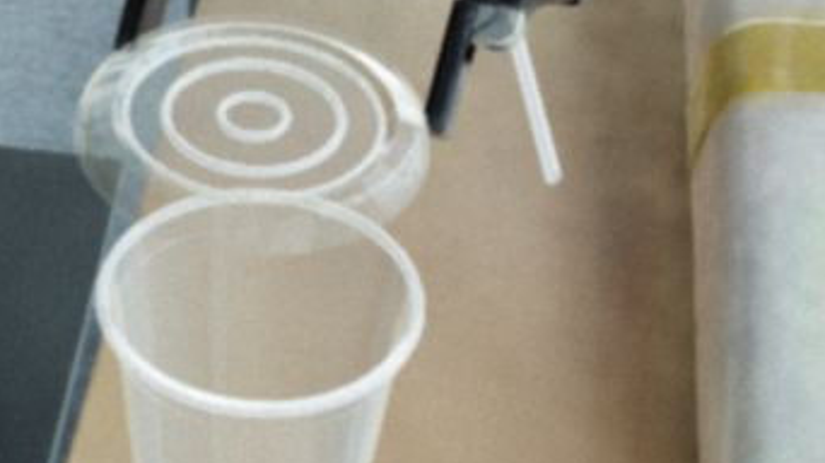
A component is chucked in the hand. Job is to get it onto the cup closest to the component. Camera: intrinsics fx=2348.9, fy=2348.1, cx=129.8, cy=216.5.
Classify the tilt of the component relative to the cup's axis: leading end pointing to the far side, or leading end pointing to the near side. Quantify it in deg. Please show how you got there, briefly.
If it were straight, the component would be seen about 51° from end-on
It's seen about 52° from end-on
Its tail end leans 52 - 51 = 1° to the far side, so its leading end points to the near side
Answer: 1° to the near side

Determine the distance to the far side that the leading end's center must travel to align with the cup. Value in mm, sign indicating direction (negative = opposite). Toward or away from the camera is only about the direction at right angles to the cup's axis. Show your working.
Leading end at [251, 139], cup at [260, 292]
Gap along the axis ≈ 47.3 mm
Pushed straight on, it lands at [245, 267]
Its miss has a component of 24.3 px to the far side
Scale that way ≈ 2.36 px/mm
Offset = 24.3 / 2.36 = 10.3 mm
Answer: -10.3

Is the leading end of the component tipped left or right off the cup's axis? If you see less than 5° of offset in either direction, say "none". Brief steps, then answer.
Leading end at [251, 139]
10 mm back along its center line: [253, 110]
If it were straight, that would be at [253, 110]
The difference has a component of 0.9 px right
At about 3.69 px/mm, that's 0.9 / 3.69 = 0.2 mm
Its tail end leans asin(0.2 / 10) = 1° that way, so its leading end points left
Answer: none

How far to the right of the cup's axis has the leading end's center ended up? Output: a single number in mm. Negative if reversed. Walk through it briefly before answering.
Leading end at [251, 139], cup at [260, 292]
Gap along the axis ≈ 47.3 mm
Pushed straight on, it lands at [245, 267]
Its miss has a component of 16.1 px left
Scale that way ≈ 3.51 px/mm
Offset = 16.1 / 3.51 = 4.6 mm
Answer: -4.6
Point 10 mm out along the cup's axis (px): [261, 266]
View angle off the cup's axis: 47°
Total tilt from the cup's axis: 2°
